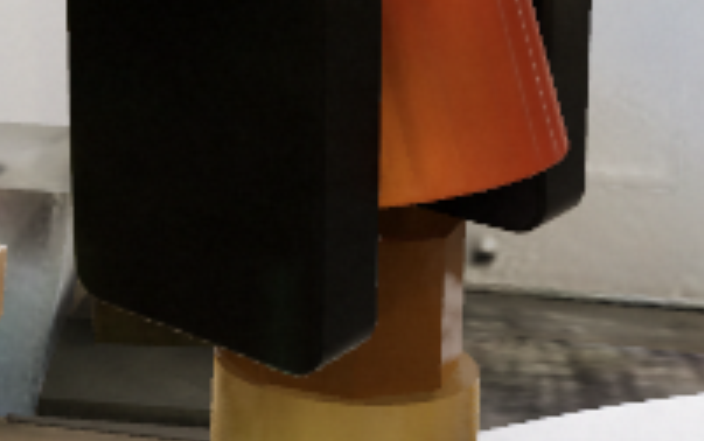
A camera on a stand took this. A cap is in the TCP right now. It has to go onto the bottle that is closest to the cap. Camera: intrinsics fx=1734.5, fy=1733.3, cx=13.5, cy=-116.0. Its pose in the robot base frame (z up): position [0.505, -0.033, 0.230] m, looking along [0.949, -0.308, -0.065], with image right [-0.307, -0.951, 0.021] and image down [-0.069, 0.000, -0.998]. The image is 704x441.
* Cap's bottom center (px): [398, 168]
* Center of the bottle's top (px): [341, 212]
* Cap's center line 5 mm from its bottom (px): [387, 99]
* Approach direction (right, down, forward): [-0.02, 1.00, 0.07]
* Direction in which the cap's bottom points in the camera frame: [0.17, 0.99, 0.02]
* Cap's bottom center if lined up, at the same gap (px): [344, 131]
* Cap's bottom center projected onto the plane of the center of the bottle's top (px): [395, 258]
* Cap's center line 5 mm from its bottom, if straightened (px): [401, 99]
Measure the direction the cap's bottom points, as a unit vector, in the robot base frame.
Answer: [-0.10, -0.17, -0.98]
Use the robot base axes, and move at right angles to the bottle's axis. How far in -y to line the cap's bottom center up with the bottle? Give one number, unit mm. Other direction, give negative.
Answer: 2.5
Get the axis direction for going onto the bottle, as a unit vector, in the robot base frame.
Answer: [0.00, 0.00, -1.00]
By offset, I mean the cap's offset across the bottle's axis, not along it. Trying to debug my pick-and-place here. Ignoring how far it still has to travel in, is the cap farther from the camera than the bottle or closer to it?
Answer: Closer
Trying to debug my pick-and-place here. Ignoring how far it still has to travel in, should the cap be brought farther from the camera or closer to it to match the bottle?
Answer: Farther
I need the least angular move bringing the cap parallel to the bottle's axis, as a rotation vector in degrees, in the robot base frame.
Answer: [10, -6, 0]
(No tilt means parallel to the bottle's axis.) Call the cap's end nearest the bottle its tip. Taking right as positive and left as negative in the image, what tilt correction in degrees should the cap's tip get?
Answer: -11.3°
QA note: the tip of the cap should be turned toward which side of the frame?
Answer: Left
